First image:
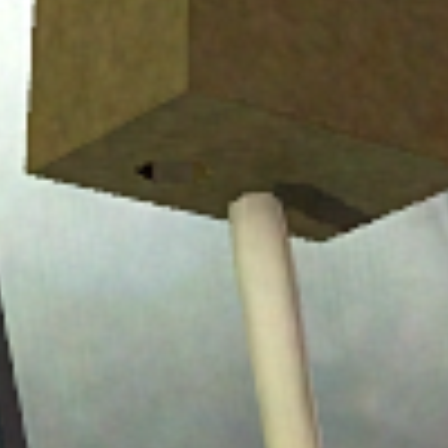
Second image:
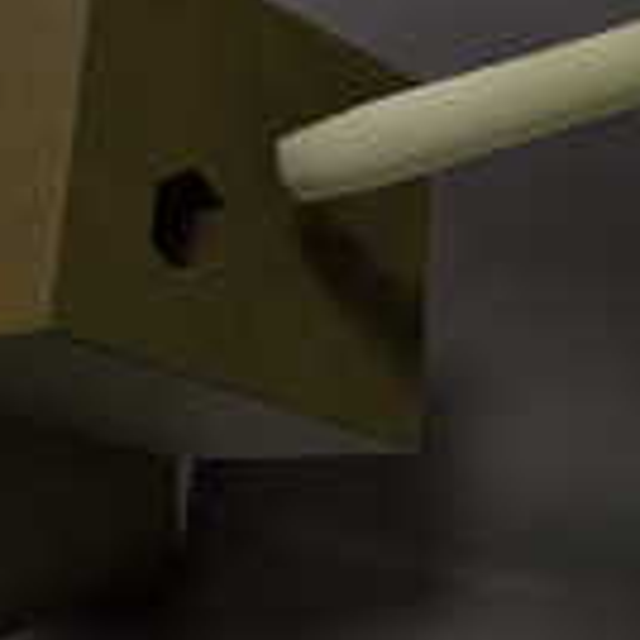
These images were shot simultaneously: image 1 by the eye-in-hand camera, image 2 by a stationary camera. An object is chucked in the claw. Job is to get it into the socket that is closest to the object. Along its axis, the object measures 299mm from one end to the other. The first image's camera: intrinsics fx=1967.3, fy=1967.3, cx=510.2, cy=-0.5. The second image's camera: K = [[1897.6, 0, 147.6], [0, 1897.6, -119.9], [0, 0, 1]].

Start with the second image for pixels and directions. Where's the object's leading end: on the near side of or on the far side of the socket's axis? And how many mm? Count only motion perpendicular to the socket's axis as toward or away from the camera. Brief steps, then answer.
The second image: leading end at (285, 171), socket at (189, 224)
The first image: leading end at (252, 193), socket at (174, 171)
Let g be the gap along the axis, d the offset away from the second image's camera, and s the offset downward in the second image
s ≈ -2.9 mm
In the second image it looks 7.9 mm out along the axis: 0.76 g + 0.65 d + 0.01 s = 7.9
In the first image it looks 9.2 mm across the axis (right is positive): 0.97 d - 0.25 s = 9.2
Solving: g = 3.0 mm, d = 8.7 mm
So: far side, 8.7 mm
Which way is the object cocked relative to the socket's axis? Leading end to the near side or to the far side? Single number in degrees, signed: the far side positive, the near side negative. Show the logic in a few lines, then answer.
Leading end at (285, 171)
20 mm back along its center line: (513, 101)
If it were straight, that would be at (505, 138)
The difference has a component of 16.9 px to the far side
At about 7.24 px/mm, that's 16.9 / 7.24 = 2.3 mm
Its back end leans asin(2.3 / 20) = 7° that way, so its leading end points to the near side
So: -7
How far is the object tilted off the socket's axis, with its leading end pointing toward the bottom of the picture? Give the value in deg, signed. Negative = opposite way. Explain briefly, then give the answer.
Leading end at (285, 171)
20 mm back along its center line: (513, 101)
If it were straight, that would be at (505, 138)
The difference has a component of 35.6 px toward the top of the picture
At about 14.09 px/mm, that's 35.6 / 14.09 = 2.5 mm
Its back end leans asin(2.5 / 20) = 7° that way, so its leading end points toward the bottom of the picture
So: 7
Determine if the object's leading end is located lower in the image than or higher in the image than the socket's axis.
higher
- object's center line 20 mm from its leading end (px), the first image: (279, 352)
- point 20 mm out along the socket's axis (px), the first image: (171, 336)
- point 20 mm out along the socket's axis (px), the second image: (409, 194)
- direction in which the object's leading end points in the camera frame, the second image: [-0.79, 0.33, 0.52]
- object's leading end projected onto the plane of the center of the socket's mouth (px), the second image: (255, 175)
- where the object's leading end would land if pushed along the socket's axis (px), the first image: (252, 169)
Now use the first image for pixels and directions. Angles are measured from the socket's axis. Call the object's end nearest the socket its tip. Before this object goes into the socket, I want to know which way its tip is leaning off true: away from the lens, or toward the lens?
Away from the lens
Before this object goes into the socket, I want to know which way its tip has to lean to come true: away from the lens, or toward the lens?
Toward the lens
